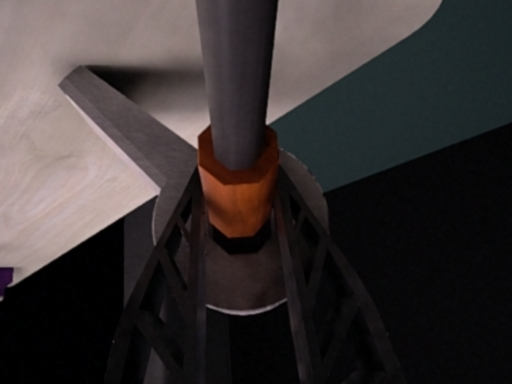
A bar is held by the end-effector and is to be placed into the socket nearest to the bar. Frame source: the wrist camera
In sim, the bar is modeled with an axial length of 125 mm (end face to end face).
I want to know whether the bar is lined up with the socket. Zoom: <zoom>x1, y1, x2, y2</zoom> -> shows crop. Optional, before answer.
<zoom>130, 60, 360, 290</zoom>
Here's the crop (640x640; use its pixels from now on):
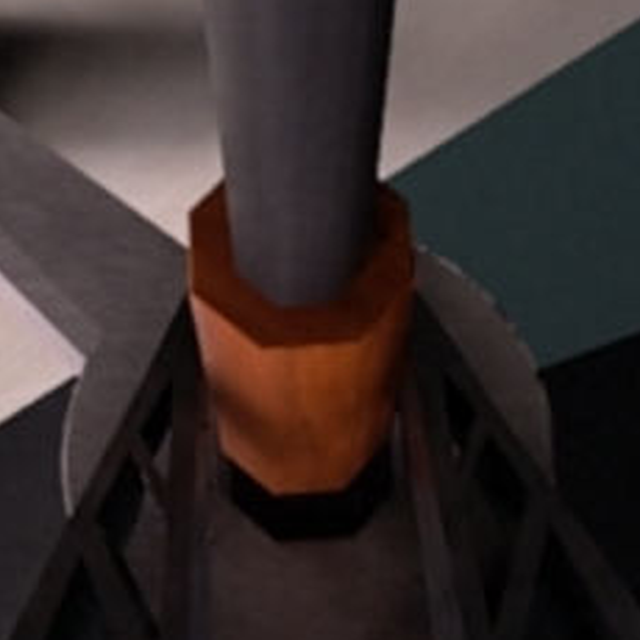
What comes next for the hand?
Swing the bar's tail end 5° toward the bottom of the picture, pivoting on its leading end. Move the bar 3.2 mm toward the bottom of the picture. Then guide it straight in.
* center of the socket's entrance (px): (309, 447)
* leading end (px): (302, 414)
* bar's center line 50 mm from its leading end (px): (300, 168)
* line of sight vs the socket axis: 13°
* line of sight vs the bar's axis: 19°
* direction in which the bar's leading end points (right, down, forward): [-0.03, 0.37, 0.93]
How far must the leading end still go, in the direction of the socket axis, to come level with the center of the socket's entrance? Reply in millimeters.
Can't tell exactly from nearly end-on: probably 0 to 4 mm. A look from the side would help.
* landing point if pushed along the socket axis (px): (303, 417)
